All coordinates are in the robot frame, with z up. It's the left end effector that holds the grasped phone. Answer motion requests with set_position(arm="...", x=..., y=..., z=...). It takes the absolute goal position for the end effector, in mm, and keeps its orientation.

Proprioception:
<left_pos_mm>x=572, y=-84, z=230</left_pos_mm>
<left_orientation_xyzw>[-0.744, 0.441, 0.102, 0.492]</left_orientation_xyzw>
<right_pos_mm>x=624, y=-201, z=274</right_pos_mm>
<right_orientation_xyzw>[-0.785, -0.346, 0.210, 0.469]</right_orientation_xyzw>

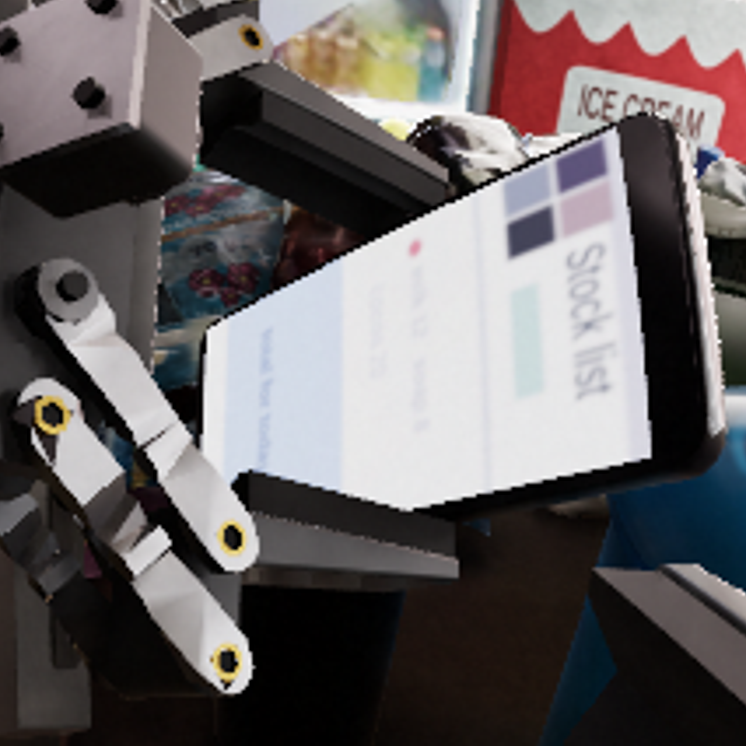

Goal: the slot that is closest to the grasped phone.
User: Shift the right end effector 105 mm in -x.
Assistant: set_position(arm="right", x=519, y=-201, z=274)
